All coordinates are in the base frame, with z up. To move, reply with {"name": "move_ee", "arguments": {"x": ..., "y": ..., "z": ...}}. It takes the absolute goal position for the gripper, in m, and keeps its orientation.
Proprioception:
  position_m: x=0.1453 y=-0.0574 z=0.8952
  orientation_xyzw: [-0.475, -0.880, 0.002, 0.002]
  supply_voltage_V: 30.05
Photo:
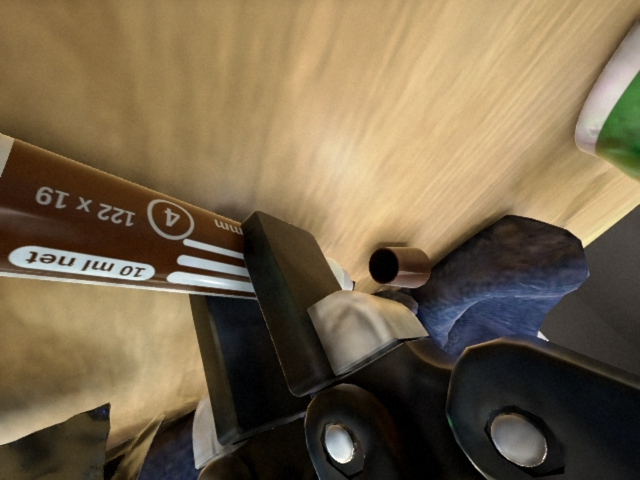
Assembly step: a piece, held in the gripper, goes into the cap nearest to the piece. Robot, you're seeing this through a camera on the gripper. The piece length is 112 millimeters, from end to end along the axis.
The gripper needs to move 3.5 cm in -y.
{"name": "move_ee", "arguments": {"x": 0.1453, "y": -0.0924, "z": 0.8952}}
